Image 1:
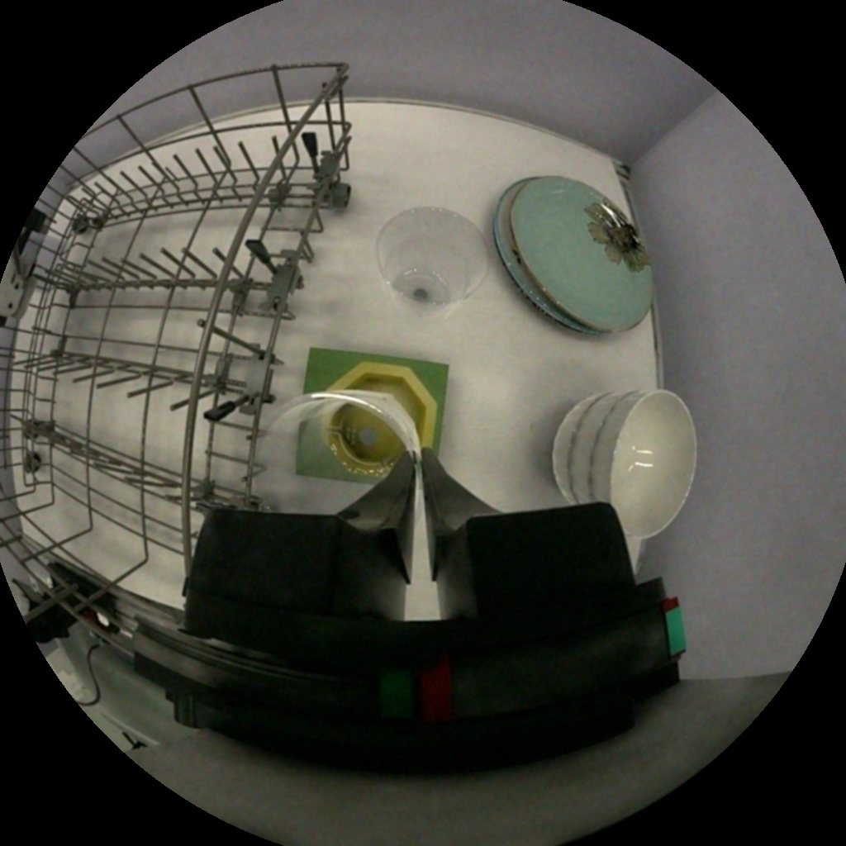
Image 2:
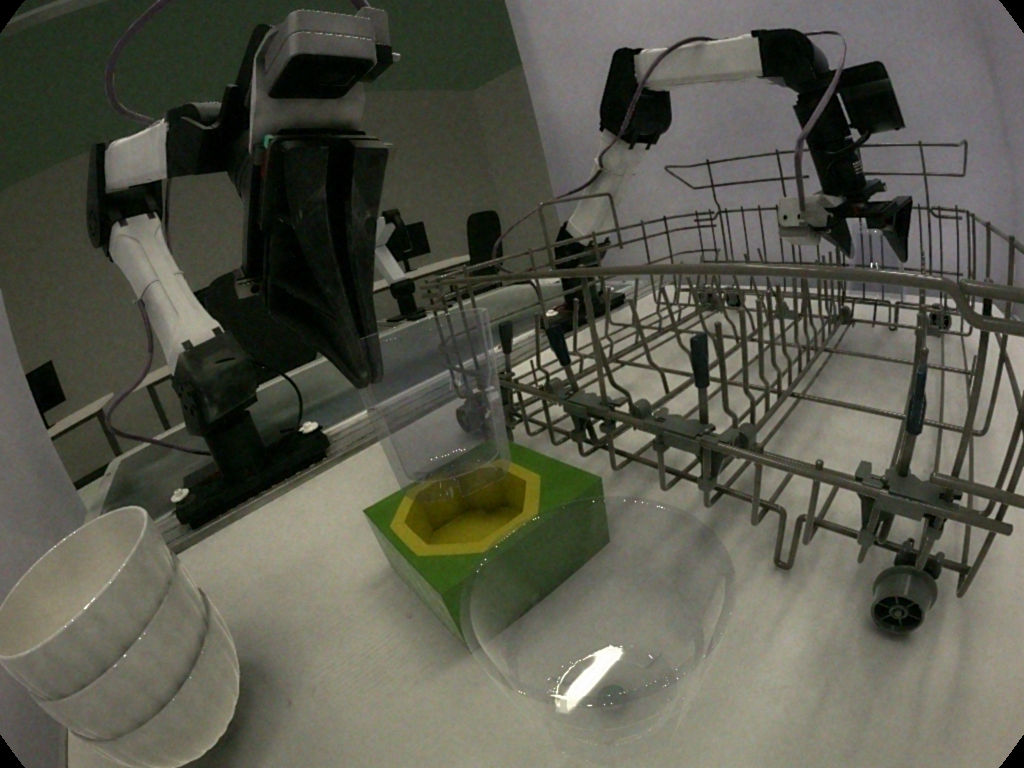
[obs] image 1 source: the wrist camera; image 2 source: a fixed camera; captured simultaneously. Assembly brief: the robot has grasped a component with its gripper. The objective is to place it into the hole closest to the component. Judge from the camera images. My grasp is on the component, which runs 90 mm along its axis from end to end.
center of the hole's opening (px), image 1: (378, 420)
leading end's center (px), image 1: (370, 434)
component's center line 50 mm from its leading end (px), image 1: (353, 457)
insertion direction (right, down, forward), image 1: [-0.13, -0.02, 0.99]
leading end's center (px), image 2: (458, 479)
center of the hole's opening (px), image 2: (465, 502)
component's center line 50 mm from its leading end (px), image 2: (433, 396)
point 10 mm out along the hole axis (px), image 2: (460, 488)
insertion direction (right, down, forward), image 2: [0.22, 0.91, 0.36]
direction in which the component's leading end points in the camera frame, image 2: [0.25, 0.96, 0.11]
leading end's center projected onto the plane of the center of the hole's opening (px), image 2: (462, 491)
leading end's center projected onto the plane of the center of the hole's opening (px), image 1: (370, 433)
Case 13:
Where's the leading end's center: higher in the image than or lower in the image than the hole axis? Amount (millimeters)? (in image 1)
lower, 9.9 mm
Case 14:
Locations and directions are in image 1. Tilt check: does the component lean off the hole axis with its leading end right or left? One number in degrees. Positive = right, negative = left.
9
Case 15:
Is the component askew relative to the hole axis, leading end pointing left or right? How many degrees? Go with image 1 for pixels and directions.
right, 9 degrees
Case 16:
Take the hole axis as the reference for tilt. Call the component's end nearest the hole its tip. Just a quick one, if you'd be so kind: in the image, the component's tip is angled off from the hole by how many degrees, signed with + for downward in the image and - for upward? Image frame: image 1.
-12°
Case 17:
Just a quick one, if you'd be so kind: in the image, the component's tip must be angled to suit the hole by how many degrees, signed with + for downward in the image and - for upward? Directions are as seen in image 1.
+12°
